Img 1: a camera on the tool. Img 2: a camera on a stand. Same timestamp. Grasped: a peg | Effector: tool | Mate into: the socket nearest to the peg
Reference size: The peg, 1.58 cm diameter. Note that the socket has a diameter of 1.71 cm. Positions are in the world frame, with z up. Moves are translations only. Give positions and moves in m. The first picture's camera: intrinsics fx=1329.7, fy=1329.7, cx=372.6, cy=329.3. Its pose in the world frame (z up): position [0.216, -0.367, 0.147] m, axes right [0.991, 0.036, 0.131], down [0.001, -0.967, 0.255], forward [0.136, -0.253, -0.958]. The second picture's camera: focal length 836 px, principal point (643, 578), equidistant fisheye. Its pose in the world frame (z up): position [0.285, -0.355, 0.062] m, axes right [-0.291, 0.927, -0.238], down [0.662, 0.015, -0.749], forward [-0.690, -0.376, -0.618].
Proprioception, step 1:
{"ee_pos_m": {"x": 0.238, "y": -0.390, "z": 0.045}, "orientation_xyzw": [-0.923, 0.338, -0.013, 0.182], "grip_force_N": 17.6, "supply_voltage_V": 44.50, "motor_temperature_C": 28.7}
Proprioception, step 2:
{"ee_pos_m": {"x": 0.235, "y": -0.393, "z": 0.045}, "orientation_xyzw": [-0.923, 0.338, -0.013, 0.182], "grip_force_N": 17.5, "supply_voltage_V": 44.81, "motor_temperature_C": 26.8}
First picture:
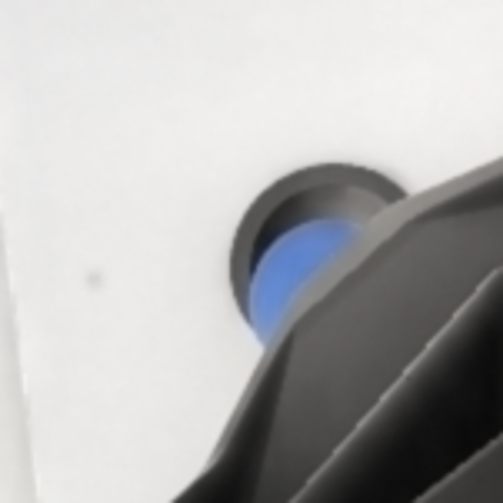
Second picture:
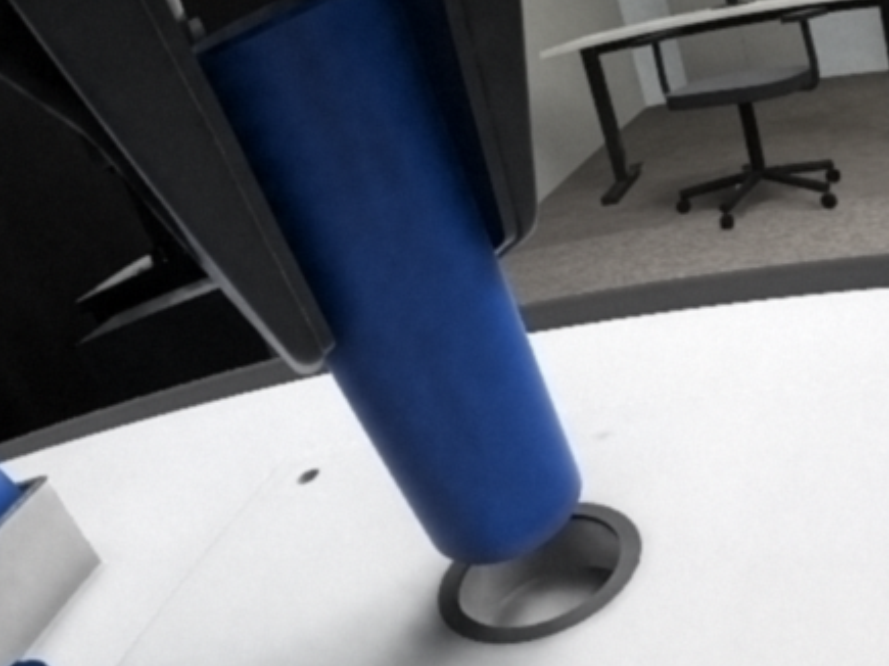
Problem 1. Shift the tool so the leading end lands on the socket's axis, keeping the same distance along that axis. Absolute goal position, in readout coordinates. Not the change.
{"x": 0.236, "y": -0.391, "z": 0.045}
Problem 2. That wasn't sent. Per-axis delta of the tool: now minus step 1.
{"x": -0.003, "y": -0.003, "z": 0.000}
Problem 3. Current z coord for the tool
0.045 m
